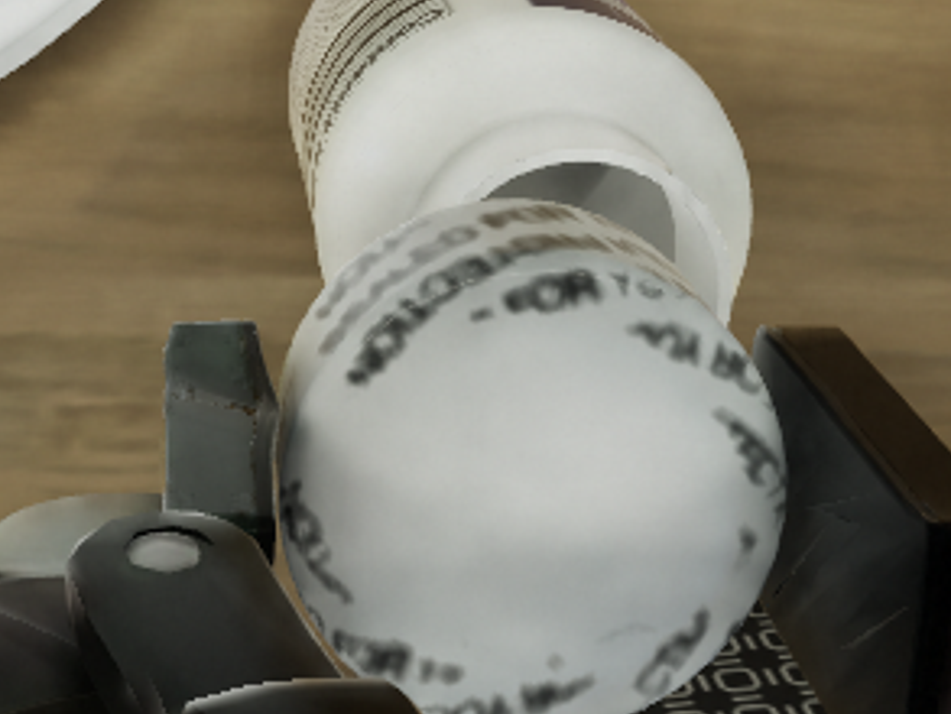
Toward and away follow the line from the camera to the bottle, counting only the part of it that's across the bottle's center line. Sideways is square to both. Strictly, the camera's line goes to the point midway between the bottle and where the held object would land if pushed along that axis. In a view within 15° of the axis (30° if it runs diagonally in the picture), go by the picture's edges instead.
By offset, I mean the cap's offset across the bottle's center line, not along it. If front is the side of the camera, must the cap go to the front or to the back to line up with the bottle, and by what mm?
To the back, 6.2 mm.

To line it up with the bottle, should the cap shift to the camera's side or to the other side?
the other side

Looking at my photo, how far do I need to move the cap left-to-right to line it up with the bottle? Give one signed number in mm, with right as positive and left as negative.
+9.9 mm
